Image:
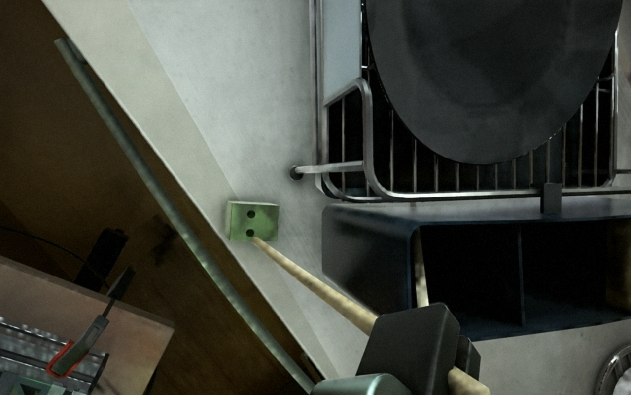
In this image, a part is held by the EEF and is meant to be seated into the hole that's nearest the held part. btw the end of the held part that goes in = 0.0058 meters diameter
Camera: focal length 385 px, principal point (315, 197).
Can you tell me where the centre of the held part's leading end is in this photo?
(255, 240)
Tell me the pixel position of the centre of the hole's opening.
(250, 232)
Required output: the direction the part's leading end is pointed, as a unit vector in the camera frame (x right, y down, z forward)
[-0.34, -0.03, 0.94]
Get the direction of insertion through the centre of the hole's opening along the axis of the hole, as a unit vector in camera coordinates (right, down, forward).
[-0.33, -0.04, 0.94]
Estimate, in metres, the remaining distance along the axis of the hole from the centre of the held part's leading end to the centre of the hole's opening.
Can't tell exactly when looking along the axis: about 0.009 to 0.042 m. A side view would settle it.
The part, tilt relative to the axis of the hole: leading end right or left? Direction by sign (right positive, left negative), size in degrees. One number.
-1
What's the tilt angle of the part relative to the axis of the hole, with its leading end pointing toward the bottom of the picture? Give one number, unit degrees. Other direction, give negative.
0
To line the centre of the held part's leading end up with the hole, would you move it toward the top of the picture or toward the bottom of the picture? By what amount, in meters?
up, 0.004 m
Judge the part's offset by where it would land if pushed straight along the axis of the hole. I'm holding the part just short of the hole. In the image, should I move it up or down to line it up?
up
